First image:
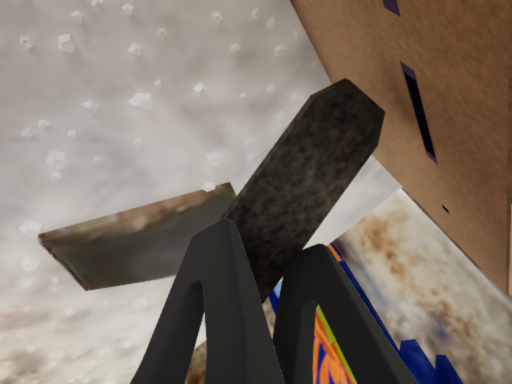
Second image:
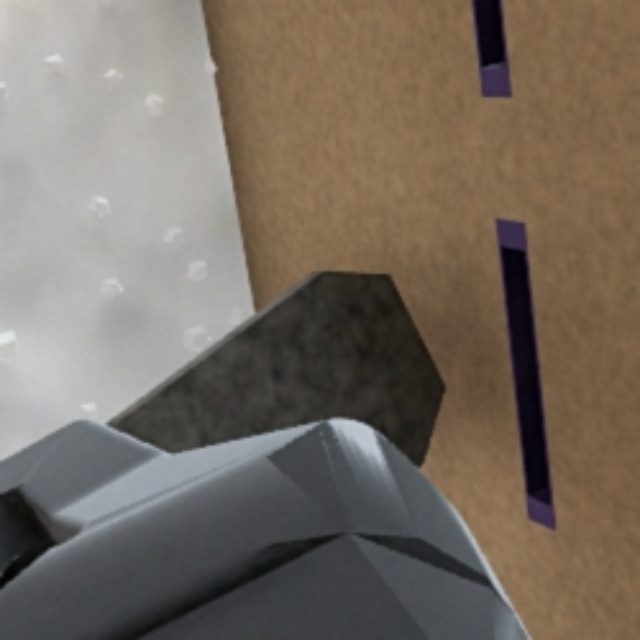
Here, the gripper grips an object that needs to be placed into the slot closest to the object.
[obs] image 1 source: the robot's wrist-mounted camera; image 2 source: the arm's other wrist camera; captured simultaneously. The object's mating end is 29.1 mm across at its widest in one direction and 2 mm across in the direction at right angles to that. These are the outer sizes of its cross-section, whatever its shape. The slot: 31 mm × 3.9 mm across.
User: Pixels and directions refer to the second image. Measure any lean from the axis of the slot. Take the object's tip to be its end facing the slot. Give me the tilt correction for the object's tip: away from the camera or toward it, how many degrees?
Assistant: Toward the camera, 2.8°

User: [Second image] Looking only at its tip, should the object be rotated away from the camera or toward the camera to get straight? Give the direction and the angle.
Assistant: Toward the camera, 2.8°

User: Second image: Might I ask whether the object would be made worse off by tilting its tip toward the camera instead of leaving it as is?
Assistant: No

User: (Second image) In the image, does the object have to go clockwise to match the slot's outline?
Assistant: Yes.

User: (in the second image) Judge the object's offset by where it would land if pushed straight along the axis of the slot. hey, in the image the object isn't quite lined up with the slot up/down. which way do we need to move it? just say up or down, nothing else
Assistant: down

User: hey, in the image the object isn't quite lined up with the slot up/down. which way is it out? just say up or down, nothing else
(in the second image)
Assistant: up

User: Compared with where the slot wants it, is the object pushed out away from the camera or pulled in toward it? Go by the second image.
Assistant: Pushed out

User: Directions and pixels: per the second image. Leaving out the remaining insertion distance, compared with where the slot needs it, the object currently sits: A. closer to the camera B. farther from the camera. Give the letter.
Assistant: B

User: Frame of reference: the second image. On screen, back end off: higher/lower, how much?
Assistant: Lower, 17.9°

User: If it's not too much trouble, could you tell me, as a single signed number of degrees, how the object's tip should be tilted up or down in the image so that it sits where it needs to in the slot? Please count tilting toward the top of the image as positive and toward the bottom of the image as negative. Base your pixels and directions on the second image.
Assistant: -17.9°
